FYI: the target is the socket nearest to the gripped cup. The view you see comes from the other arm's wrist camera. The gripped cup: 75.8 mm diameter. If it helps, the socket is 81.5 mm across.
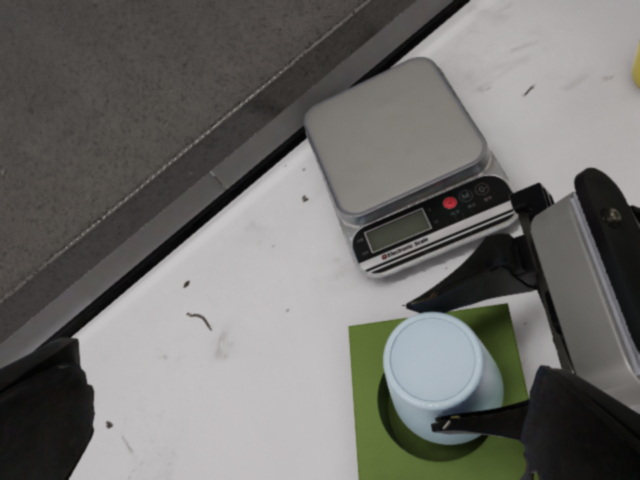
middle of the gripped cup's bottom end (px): (445, 386)
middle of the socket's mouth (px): (435, 398)
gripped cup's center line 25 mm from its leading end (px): (441, 379)
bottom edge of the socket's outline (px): (441, 462)
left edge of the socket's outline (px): (377, 402)
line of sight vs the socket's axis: 12°
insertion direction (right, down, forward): [0.32, 0.43, 0.84]
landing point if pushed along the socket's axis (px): (445, 387)
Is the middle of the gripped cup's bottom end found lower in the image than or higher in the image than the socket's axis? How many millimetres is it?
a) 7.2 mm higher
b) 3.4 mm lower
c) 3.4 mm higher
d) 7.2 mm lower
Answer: a
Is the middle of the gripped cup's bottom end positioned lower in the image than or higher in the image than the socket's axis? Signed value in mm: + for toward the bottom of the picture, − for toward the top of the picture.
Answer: -7.2
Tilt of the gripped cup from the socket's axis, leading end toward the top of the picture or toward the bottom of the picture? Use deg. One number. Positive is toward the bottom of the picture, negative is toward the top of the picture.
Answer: 0
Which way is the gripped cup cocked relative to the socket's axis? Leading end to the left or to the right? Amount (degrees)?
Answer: 1° left
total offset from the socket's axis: 10.5 mm
